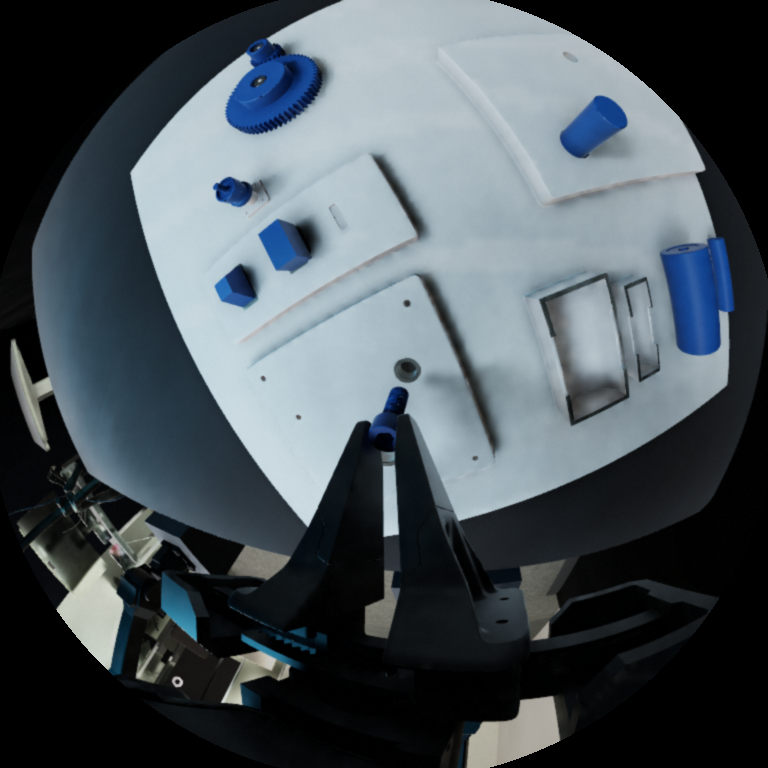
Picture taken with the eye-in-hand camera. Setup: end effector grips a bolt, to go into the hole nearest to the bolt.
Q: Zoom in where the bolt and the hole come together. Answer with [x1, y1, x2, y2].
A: [350, 330, 480, 460]
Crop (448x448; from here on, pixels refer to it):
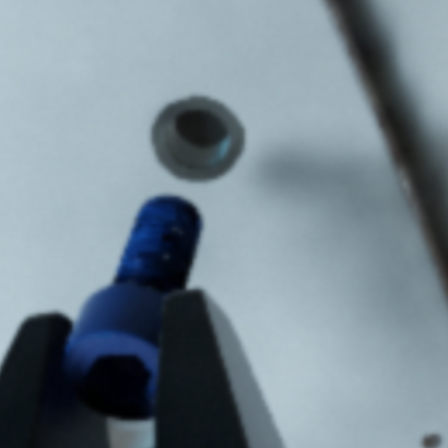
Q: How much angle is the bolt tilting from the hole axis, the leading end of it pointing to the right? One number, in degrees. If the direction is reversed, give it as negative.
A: 0.4
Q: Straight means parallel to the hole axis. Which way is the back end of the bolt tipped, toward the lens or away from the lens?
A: Away from the lens
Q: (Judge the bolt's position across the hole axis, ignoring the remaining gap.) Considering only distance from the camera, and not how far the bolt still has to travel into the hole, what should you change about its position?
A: Move it closer to the camera
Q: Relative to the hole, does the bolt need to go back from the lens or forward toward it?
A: Forward toward the lens, 5.2 mm.
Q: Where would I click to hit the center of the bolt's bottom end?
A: (170, 220)
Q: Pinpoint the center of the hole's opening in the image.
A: (197, 139)
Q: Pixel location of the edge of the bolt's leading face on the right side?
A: (202, 229)
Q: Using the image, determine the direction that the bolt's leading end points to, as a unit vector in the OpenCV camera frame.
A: [0.22, -0.53, 0.82]
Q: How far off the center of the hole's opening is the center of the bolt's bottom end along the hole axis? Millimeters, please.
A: 17.1 mm
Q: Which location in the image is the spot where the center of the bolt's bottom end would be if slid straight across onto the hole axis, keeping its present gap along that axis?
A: (185, 183)
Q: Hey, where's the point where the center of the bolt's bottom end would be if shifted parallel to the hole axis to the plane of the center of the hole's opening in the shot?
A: (184, 172)
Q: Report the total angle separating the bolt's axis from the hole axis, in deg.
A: 12.0°
